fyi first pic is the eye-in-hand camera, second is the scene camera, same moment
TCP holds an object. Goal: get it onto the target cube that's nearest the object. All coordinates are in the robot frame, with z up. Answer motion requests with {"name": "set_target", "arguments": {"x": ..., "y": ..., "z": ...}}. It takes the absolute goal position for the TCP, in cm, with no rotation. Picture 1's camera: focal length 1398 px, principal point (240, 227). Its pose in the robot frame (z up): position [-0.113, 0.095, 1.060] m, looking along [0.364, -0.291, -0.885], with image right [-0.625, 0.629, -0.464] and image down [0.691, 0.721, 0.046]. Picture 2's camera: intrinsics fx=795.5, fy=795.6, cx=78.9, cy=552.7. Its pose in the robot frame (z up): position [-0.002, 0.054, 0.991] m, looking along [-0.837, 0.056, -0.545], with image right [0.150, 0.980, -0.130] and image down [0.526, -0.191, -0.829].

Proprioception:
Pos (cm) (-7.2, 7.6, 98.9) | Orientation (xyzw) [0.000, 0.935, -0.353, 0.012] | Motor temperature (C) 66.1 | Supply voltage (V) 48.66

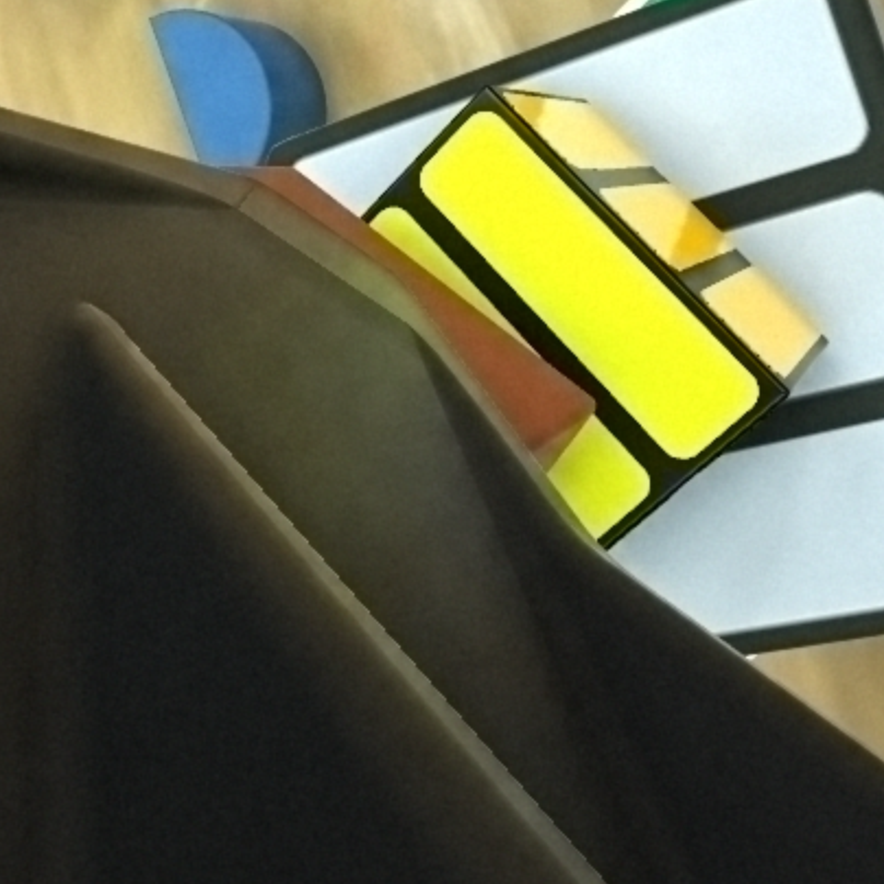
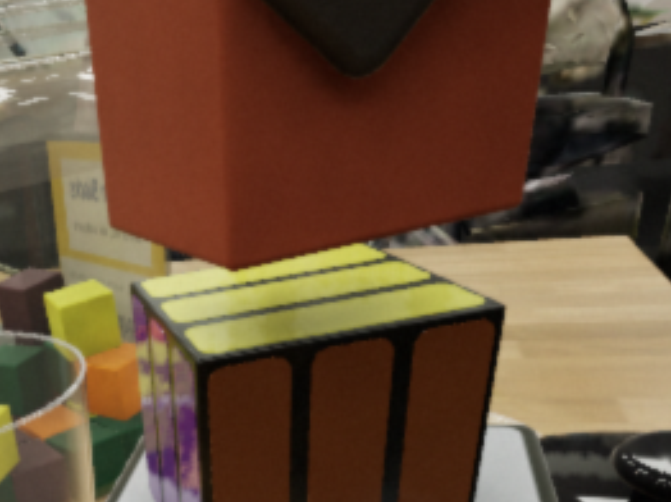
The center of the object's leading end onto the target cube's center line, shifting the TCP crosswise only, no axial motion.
{"name": "set_target", "arguments": {"x": -8.0, "y": 7.9, "z": 98.9}}

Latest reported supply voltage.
48.66 V

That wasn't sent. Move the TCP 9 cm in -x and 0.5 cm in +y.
{"name": "set_target", "arguments": {"x": -16.2, "y": 8.1, "z": 98.9}}
